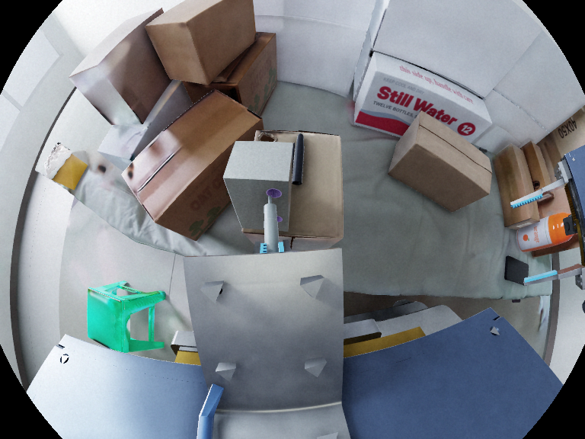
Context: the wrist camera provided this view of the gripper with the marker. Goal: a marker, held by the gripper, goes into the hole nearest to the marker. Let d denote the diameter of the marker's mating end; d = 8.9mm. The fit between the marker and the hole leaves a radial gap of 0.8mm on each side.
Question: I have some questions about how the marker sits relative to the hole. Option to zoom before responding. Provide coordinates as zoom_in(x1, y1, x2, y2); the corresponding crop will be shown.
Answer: zoom_in(210, 130, 310, 230)
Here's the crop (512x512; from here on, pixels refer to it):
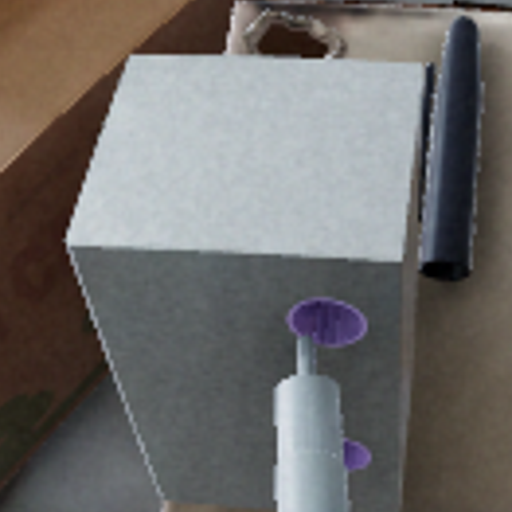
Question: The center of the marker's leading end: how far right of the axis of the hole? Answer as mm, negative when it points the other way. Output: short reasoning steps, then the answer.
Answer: Leading end at [305, 336], hole at [327, 323]
Gap along the axis ≈ 3.4 mm
Pushed straight in, it lands at [308, 317]
Its miss has a component of 19.5 px left
Scale that way ≈ 6.72 px/mm
Offset = 19.5 / 6.72 = 2.9 mm
=> -2.9
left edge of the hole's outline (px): [291, 317]
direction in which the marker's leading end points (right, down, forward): [-0.09, -0.88, 0.47]
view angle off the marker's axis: 55 deg
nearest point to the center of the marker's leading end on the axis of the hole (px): [324, 341]
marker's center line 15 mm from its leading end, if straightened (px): [291, 423]
